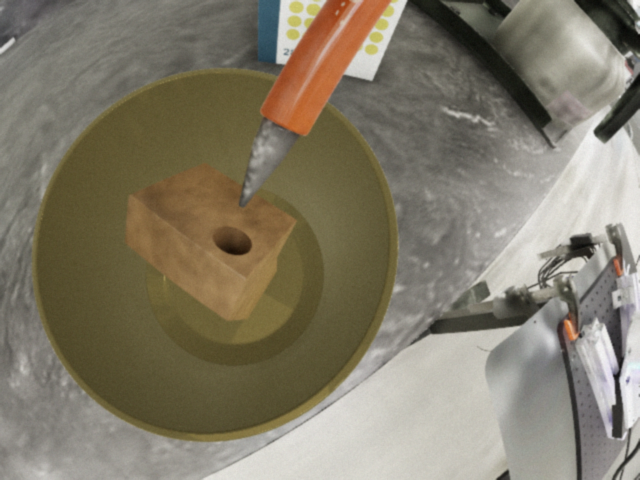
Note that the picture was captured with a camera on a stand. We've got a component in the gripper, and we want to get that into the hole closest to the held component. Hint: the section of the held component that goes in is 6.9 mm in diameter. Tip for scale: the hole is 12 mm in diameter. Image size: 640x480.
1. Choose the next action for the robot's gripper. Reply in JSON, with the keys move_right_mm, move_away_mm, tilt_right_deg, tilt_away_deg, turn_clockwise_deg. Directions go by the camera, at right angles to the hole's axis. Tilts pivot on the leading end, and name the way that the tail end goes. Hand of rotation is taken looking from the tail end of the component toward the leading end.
{"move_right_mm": 1.1, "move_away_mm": 5.3, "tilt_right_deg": -3, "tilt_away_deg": -9, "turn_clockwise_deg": 0}
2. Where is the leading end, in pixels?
(241, 206)
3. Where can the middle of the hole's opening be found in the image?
(232, 240)
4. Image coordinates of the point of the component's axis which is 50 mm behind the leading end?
(345, 19)
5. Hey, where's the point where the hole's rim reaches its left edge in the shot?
(213, 232)
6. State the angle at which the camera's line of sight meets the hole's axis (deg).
51 deg
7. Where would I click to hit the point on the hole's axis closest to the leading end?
(249, 198)
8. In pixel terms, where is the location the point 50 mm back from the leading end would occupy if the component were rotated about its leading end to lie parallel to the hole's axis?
(340, 6)
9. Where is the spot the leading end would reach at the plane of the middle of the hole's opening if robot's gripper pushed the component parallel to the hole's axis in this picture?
(224, 250)
